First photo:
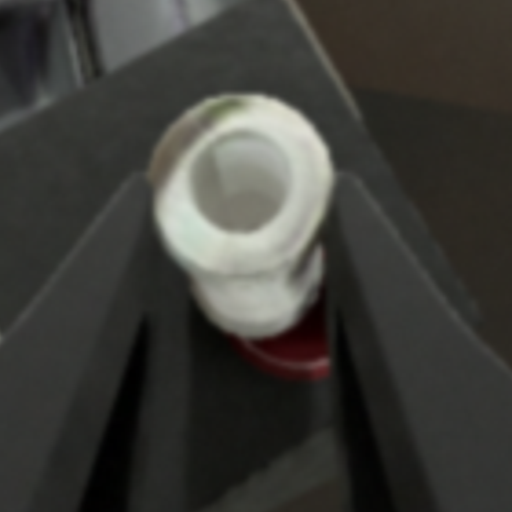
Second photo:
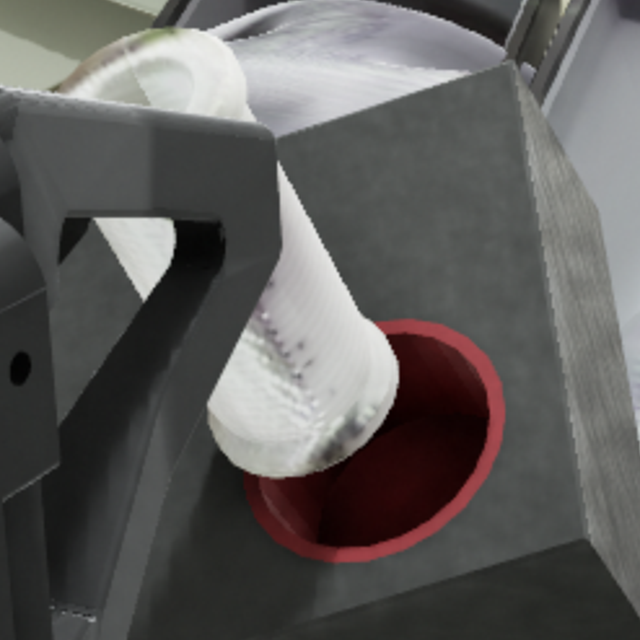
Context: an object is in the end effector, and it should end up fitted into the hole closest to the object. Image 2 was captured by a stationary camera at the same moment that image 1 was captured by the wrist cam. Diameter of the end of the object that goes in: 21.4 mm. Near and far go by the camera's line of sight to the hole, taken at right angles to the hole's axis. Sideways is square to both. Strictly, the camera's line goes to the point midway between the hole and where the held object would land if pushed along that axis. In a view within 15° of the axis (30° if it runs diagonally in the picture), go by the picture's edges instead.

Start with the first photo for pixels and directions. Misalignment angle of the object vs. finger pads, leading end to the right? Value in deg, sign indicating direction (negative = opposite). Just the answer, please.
3
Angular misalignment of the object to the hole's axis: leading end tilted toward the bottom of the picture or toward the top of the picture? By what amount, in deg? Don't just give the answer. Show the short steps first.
Leading end at [255, 265]
30 mm back along its center line: [244, 223]
If it were straight, that would be at [250, 248]
The difference has a component of 24.8 px toward the top of the picture
At about 8.01 px/mm, that's 24.8 / 8.01 = 3.1 mm
Its rear end leans asin(3.1 / 30) = 6° that way, so its leading end points toward the bottom of the picture
Answer: Down, 6°
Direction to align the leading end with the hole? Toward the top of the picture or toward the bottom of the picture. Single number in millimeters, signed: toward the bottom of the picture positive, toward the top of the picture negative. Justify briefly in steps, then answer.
Leading end at [255, 265], hole at [300, 274]
Gap along the axis ≈ 3.2 mm
Pushed straight in, it lands at [256, 266]
Its miss has a component of 8.4 px toward the top of the picture
Scale that way ≈ 6.51 px/mm
Offset = 8.4 / 6.51 = 1.3 mm
Answer: 1.3
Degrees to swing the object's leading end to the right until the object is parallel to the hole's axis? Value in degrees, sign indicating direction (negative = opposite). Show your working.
Leading end at [255, 265]
30 mm back along its center line: [244, 223]
If it were straight, that would be at [250, 248]
The difference has a component of 5.6 px to the left
At about 7.59 px/mm, that's 5.6 / 7.59 = 0.7 mm
Its rear end leans asin(0.7 / 30) = 1° that way, so its leading end points to the right
Answer: -1
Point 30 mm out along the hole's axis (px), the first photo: [306, 260]
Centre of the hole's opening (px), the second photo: [372, 438]
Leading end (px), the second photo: [309, 403]
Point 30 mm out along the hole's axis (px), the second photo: [265, 289]
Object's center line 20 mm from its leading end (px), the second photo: [241, 288]
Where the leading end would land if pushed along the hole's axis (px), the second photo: [320, 418]
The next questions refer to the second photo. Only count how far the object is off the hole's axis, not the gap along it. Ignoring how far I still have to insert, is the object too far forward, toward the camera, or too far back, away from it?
It's too far back.
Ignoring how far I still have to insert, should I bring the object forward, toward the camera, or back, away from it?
I should bring it forward.
